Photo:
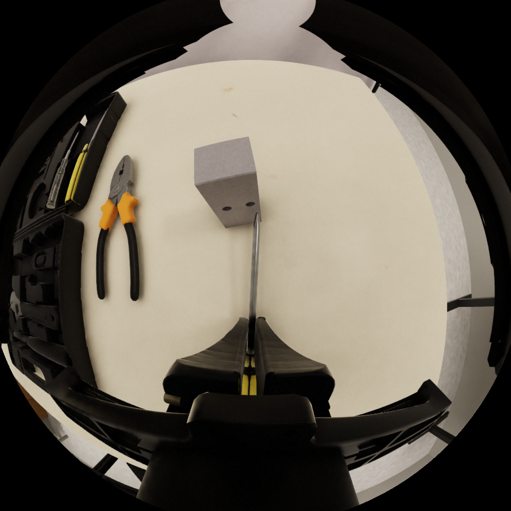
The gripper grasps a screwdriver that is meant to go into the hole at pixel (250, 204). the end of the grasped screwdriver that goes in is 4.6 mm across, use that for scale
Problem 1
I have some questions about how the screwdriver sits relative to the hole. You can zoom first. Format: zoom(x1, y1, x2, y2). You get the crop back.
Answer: zoom(200, 160, 300, 260)
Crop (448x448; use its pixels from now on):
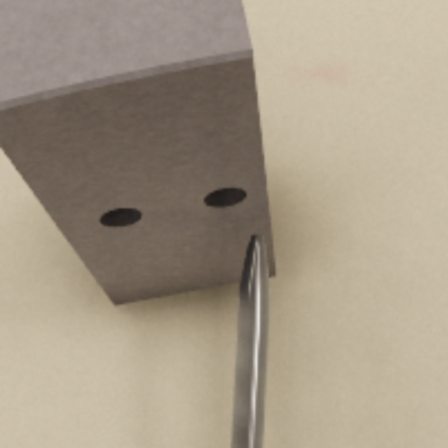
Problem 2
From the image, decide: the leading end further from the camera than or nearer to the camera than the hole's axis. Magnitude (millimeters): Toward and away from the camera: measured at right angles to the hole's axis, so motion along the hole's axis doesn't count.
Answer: Further, 9.4 mm
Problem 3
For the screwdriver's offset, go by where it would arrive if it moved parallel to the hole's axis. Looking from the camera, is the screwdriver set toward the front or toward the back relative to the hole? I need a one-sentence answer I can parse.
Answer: It is set toward the back.
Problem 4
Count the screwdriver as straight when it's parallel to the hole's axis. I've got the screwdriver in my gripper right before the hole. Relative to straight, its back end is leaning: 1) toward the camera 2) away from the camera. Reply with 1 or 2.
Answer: 2
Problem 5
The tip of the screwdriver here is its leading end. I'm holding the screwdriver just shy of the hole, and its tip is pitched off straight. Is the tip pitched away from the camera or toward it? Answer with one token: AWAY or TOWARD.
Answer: TOWARD
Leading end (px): [257, 236]
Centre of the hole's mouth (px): [225, 197]
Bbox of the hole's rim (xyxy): [203, 187, 246, 207]
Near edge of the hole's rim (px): [223, 188]
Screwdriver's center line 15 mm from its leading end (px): [252, 336]
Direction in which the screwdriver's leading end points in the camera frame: [0.05, -1.00, 0.07]
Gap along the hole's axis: 2.5 mm
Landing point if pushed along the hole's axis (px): [254, 220]
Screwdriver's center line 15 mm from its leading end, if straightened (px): [274, 333]
